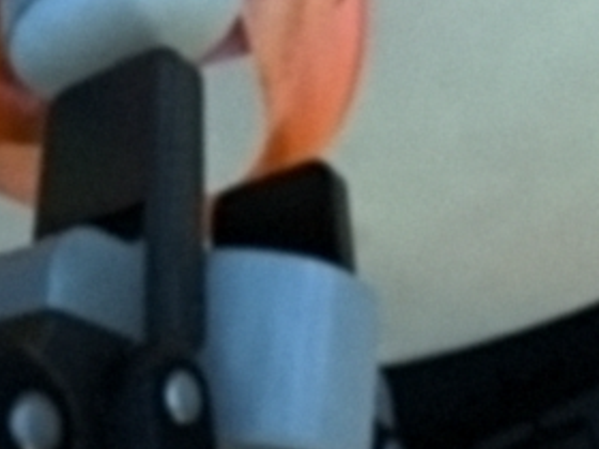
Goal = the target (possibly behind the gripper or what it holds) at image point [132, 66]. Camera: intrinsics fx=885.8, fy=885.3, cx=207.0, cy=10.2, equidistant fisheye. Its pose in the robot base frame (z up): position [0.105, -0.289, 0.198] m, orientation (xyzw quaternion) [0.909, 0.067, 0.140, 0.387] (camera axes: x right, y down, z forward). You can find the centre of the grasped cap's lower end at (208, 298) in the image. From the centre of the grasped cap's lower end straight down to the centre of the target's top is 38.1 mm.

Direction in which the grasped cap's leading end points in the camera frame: [0.13, -0.80, 0.58]
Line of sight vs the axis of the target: 51°
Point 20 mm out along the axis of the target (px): (154, 178)
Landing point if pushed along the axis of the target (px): (156, 69)
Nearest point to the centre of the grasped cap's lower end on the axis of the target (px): (179, 298)

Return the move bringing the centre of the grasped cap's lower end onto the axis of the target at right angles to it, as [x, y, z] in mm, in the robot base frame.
[-3.9, 0.7, 0.0]

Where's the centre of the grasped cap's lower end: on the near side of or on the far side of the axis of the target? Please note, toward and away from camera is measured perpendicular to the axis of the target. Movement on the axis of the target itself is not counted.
Far side

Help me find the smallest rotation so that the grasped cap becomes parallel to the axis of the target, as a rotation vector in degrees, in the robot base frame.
[-11, 17, 0]

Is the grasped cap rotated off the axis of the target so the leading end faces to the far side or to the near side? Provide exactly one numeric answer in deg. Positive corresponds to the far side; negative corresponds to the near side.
-6

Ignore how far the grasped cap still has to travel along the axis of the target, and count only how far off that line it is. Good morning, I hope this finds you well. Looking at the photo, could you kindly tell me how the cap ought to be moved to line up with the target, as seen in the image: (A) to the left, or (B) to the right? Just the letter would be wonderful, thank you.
A

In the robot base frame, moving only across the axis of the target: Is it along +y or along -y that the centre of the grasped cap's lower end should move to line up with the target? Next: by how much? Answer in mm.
0.7 mm +y
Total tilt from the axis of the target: 20°
